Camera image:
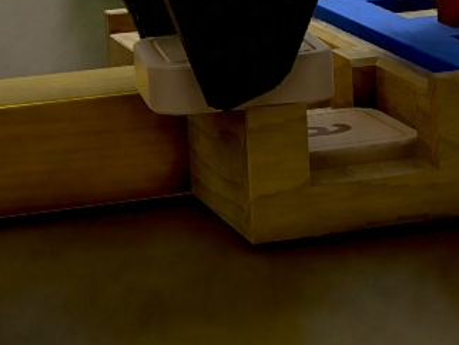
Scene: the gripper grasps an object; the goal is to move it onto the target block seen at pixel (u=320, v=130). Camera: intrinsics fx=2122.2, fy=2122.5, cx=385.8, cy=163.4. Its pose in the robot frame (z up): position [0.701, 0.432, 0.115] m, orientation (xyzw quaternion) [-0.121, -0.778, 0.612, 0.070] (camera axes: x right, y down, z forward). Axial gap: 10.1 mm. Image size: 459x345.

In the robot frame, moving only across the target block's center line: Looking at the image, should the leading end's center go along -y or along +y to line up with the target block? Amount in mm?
-y, 11.9 mm

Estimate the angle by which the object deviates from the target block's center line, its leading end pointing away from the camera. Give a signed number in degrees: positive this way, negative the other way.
-1

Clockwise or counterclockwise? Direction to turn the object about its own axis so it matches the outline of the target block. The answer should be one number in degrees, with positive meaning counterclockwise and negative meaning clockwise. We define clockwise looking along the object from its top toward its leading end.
8

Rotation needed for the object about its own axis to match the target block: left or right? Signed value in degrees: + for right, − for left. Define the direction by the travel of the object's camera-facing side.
8

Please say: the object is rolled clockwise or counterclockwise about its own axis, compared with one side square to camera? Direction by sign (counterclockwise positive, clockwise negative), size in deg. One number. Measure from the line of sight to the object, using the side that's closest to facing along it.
8

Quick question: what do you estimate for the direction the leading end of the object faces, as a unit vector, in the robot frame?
[0.00, 0.01, -1.00]

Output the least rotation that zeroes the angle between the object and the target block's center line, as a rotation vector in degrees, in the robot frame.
[-1, 0, 0]

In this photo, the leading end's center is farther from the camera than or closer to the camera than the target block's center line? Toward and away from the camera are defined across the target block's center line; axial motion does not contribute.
closer

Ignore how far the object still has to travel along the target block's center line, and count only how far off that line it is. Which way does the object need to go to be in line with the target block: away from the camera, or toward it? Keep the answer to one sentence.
It needs to go away from the camera.

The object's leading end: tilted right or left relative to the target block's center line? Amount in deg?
0 deg
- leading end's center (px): (233, 92)
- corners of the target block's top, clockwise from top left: (211, 123), (371, 104), (433, 137), (263, 158)
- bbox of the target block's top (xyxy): [211, 104, 433, 158]
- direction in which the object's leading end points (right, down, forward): [0.04, 0.97, 0.23]
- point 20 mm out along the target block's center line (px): (314, 8)
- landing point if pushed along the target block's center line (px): (237, 156)
